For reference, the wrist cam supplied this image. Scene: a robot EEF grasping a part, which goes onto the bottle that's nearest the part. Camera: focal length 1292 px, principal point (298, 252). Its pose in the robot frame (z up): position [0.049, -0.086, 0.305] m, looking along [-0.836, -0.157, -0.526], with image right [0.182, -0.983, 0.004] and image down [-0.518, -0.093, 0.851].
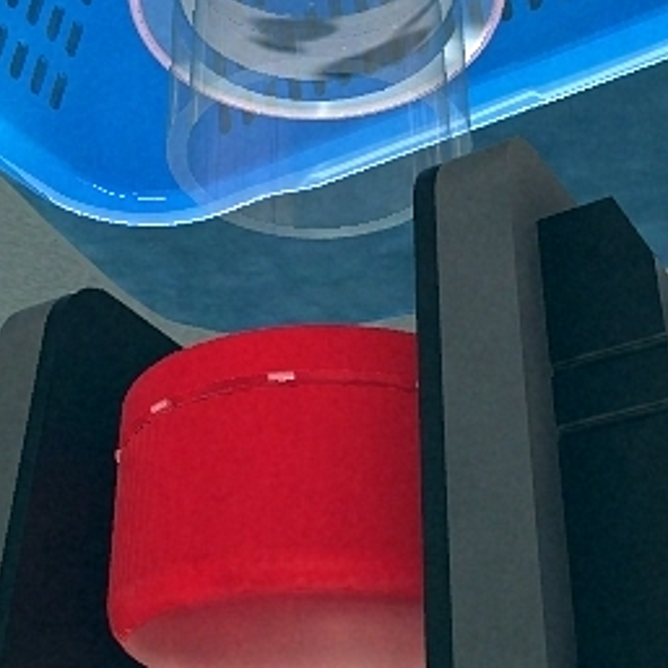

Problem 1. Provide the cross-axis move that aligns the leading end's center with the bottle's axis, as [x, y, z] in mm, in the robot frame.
[2.6, 1.1, 0.0]
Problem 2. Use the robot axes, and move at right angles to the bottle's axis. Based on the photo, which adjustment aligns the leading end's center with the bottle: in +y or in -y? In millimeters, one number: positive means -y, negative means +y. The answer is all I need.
-1
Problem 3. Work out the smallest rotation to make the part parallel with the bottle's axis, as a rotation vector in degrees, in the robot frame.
[2, 0, 0]
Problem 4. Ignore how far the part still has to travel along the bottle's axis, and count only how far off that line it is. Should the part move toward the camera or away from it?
toward
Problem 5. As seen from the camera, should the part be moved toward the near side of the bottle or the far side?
near
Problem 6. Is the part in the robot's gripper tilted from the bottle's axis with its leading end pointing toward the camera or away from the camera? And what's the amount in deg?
away, 1 degree
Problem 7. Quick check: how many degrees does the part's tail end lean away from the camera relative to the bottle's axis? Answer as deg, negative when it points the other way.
-1
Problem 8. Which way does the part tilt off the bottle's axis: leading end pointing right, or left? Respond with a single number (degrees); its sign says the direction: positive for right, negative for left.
1
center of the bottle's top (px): (318, 157)
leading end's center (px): (329, 423)
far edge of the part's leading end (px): (330, 500)
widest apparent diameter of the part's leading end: 414 px
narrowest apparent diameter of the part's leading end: 177 px
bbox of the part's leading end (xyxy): [123, 323, 538, 499]
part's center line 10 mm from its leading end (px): (328, 554)
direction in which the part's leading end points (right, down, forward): [0.02, -0.85, 0.53]
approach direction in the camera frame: [0.00, -0.85, 0.53]
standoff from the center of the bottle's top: 22 mm
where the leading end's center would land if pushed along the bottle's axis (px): (325, 176)
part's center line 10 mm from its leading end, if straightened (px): (332, 554)
